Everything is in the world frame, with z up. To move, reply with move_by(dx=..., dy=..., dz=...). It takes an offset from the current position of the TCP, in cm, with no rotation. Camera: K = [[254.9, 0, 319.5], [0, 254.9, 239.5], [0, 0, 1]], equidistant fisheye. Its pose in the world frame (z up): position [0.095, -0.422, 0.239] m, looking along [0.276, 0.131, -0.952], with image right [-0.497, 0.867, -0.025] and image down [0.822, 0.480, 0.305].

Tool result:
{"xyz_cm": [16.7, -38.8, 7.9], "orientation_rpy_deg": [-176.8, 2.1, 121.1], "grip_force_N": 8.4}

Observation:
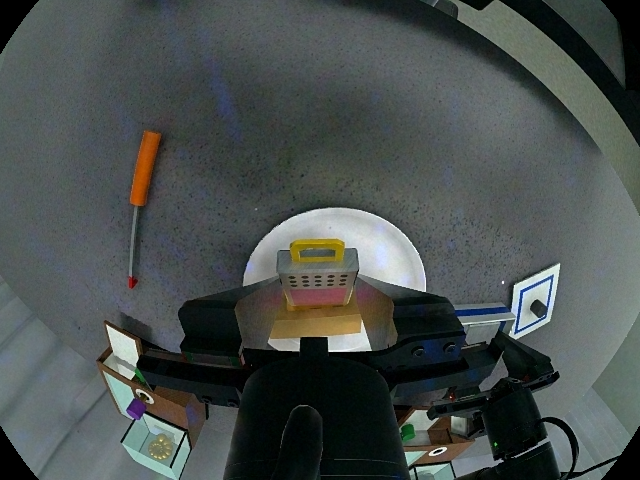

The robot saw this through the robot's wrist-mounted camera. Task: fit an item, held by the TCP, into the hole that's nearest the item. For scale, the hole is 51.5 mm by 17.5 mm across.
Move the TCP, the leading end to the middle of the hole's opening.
move_by(dx=0.5, dy=0.0, dz=-0.3)
